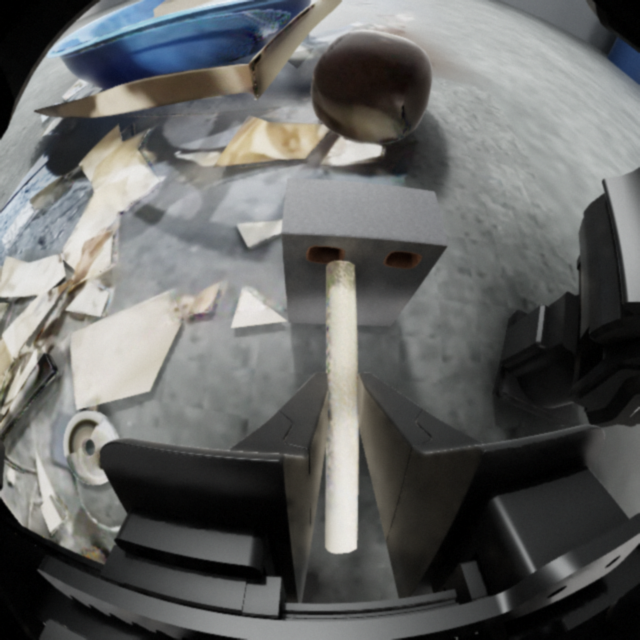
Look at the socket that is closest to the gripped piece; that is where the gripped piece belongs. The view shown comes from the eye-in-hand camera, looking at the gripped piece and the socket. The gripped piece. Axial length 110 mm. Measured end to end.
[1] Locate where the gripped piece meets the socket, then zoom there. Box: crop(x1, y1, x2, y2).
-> crop(240, 240, 400, 400)
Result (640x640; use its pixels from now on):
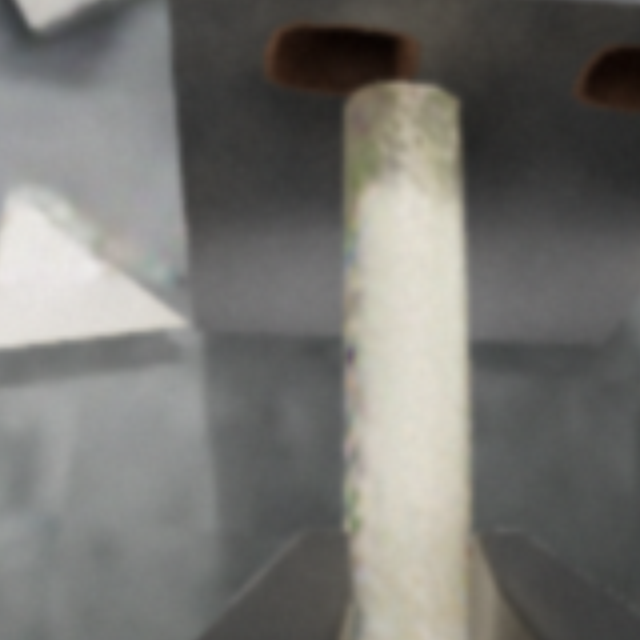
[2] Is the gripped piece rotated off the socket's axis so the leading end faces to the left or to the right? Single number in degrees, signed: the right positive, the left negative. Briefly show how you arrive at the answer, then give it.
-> Leading end at (400, 97)
50 mm back along its center line: (407, 609)
If it were straight, that would be at (405, 603)
The difference has a component of 3.6 px to the right
At about 11.43 px/mm, that's 3.6 / 11.43 = 0.3 mm
Its back end leans asin(0.3 / 50) = 0° that way
Answer: 0
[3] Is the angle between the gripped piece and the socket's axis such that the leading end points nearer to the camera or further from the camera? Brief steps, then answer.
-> If it were straight, the gripped piece would be seen about 58° from end-on
It's seen about 64° from end-on
Its back end leans 64 - 58 = 6° further from the camera, so its leading end points nearer to the camera
Answer: Nearer
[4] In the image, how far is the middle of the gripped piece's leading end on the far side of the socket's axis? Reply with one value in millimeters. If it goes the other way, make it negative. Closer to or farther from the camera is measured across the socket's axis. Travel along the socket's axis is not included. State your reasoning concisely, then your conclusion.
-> Leading end at (400, 97), socket at (342, 61)
Gap along the axis ≈ 3.2 mm
Pushed straight in, it lands at (399, 70)
Its miss has a component of 10.0 px further from the camera
Scale that way ≈ 5.46 px/mm
Offset = 10.0 / 5.46 = 1.8 mm
Answer: 1.8
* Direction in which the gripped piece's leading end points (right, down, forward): [0.00, -0.96, 0.28]
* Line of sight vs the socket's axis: 56°
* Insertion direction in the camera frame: [0.01, -0.93, 0.37]
